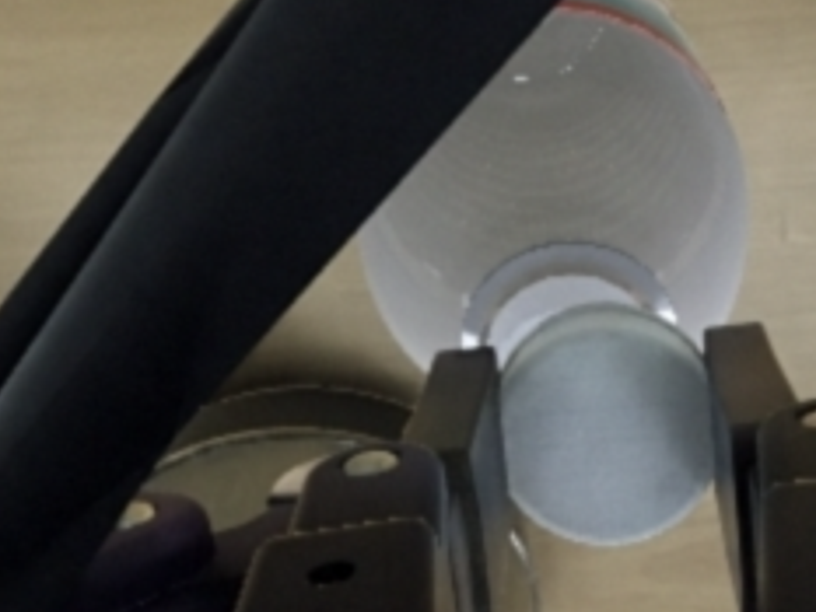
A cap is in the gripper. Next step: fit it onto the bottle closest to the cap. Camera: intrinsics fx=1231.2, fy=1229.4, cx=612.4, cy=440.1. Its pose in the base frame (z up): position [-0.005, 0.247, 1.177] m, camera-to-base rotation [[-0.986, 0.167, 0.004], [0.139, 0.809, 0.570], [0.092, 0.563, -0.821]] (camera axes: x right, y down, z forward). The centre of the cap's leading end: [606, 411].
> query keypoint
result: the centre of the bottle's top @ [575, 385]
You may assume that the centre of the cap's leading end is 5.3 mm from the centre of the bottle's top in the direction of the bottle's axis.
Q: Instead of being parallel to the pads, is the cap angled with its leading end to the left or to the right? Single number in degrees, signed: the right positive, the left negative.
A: 0
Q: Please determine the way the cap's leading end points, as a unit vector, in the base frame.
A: [-0.04, 0.26, -0.96]
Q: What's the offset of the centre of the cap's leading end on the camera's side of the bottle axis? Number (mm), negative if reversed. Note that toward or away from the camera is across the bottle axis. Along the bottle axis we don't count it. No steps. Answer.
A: -1.2
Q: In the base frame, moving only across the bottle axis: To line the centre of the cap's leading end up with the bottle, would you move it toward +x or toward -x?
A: +x
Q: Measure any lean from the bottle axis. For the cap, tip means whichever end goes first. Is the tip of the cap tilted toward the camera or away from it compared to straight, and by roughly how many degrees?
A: Away from the camera, 15°
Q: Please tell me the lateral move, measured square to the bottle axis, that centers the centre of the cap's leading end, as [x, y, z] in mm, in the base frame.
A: [3.3, -1.3, 0.0]
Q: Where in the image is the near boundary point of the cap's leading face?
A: [592, 301]
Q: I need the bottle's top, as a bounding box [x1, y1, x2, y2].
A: [489, 309, 660, 455]
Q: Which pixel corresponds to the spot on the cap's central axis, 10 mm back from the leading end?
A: [607, 438]
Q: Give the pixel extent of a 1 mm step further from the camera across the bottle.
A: 6.6
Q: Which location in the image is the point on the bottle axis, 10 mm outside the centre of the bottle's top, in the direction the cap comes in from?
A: [581, 428]
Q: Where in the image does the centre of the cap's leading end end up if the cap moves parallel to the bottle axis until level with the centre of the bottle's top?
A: [602, 388]
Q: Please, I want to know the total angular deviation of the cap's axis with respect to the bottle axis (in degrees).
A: 15
